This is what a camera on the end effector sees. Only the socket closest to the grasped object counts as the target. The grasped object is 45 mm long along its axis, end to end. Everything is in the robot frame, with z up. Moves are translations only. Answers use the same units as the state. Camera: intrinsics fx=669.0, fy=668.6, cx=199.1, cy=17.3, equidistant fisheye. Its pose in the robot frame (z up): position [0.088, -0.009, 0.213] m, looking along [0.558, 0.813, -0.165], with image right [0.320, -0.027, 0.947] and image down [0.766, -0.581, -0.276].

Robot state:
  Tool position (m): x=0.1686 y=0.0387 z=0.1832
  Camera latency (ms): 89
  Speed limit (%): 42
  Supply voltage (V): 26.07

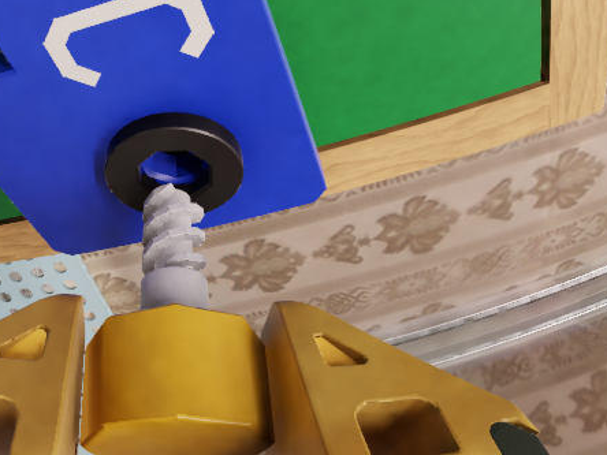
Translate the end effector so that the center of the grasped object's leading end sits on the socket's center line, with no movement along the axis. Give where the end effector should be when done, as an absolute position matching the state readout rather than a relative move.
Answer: x=0.1661 y=0.0387 z=0.1844

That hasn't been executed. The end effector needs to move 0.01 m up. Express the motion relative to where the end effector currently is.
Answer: x=0.0000 y=0.0000 z=0.0100
